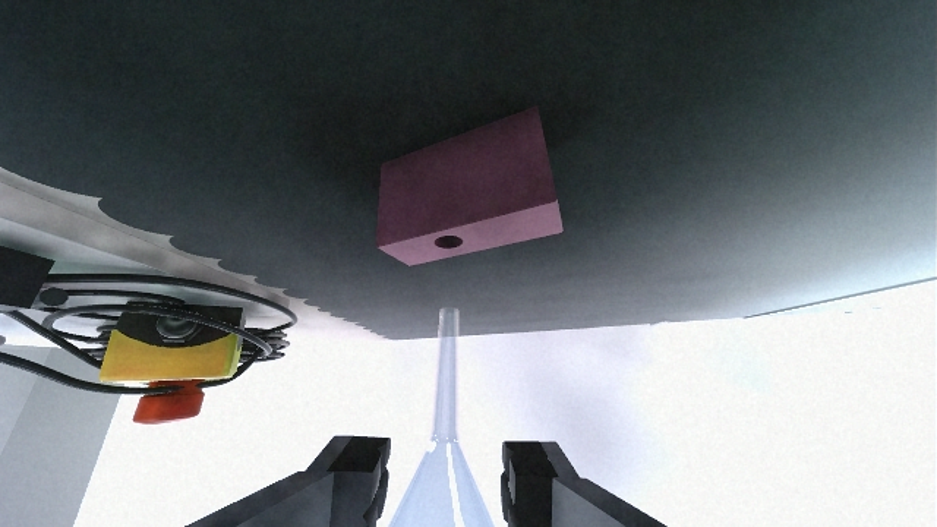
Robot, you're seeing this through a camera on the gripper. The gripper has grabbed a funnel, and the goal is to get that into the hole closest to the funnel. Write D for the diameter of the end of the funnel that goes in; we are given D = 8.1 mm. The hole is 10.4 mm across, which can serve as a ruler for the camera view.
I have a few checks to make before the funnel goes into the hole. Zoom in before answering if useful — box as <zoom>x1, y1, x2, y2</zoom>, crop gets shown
<zoom>340, 150, 590, 400</zoom>
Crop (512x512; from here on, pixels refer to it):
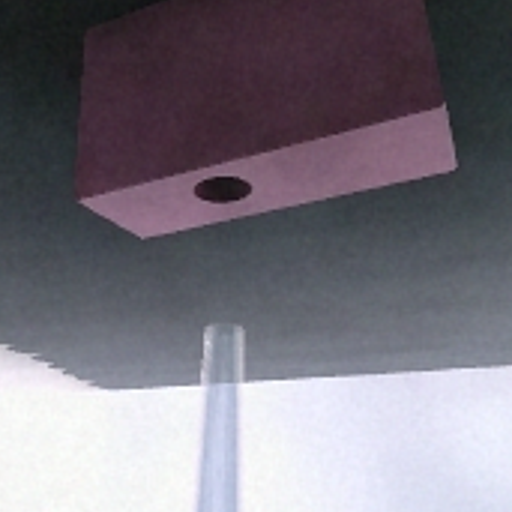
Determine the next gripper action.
Tilt the funnel's tail end 3.7° to the right and 9.7° away from the viewer, pivoting on its leading end. Move the funnel 1.6 mm toward the viewer. Then push it straight in.
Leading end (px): (224, 328)
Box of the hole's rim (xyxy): [193, 176, 252, 202]
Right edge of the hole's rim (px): (252, 189)
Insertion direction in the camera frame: [-0.06, -0.93, 0.37]
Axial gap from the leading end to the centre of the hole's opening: 24.2 mm
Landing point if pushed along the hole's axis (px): (219, 194)
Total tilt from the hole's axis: 10.4°
